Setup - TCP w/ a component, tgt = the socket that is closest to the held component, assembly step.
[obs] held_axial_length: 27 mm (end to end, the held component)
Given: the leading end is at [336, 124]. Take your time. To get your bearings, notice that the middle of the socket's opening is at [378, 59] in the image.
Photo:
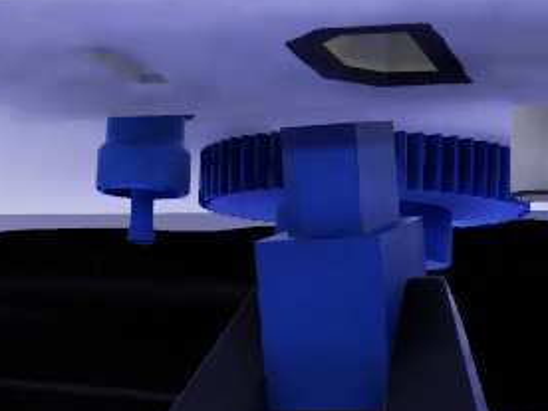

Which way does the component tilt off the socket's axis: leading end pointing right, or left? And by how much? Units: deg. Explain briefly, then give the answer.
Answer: Leading end at [336, 124]
20 mm back along its center line: [351, 322]
If it were straight, that would be at [331, 325]
The difference has a component of 19.7 px right
At about 10.06 px/mm, that's 19.7 / 10.06 = 2.0 mm
Its rear end leans asin(2.0 / 20) = 6° that way, so its leading end points left
Final answer: 6 degrees left

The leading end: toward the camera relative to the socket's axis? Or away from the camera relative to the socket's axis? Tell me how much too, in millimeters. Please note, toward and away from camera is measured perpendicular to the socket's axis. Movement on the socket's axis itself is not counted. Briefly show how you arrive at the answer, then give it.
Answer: Leading end at [336, 124], socket at [378, 59]
Gap along the axis ≈ 6.7 mm
Pushed straight in, it lands at [338, 57]
Its miss has a component of 0.1 px toward the camera
Scale that way ≈ 2.49 px/mm
Offset = 0.1 / 2.49 = 0.0 mm
Final answer: 0.0 mm

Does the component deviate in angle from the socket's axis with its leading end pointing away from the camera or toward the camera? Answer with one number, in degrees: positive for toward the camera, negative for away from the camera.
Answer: +11

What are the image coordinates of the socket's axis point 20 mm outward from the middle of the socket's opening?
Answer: [373, 258]

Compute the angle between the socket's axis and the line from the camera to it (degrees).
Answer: 76

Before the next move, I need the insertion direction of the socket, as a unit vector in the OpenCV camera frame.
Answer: [0.03, -0.99, 0.10]

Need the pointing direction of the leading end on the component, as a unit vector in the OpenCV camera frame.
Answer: [-0.07, -0.99, -0.09]

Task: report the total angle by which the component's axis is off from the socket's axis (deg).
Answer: 12
